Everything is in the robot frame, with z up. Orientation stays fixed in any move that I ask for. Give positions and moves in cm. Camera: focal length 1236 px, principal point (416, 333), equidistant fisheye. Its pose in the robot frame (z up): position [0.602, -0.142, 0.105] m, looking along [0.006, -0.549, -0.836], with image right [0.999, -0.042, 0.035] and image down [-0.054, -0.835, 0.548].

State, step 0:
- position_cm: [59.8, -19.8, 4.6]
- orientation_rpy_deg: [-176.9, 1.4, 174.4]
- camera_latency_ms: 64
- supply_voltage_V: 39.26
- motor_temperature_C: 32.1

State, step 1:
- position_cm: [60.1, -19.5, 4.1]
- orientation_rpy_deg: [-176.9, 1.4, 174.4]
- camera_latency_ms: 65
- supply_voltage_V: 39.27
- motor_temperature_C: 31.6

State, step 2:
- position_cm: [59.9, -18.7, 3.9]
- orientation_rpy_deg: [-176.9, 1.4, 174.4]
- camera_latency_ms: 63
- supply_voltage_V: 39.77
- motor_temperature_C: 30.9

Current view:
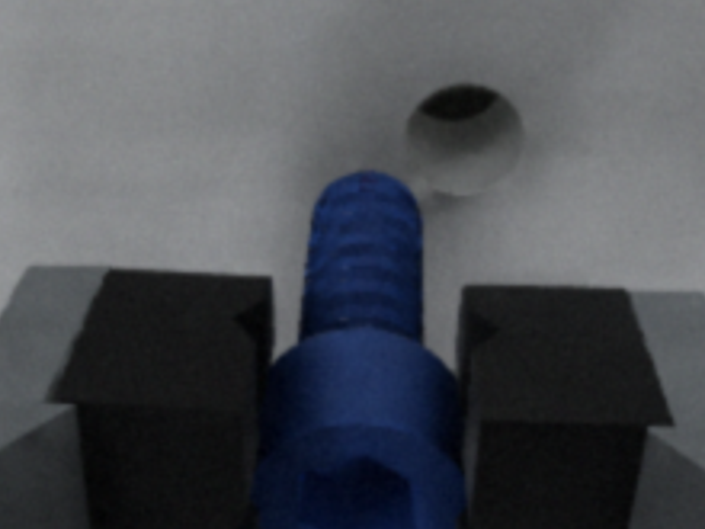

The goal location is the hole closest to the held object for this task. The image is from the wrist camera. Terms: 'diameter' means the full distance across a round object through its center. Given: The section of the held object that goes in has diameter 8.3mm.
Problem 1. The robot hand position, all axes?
[59.9, -18.7, 3.9]
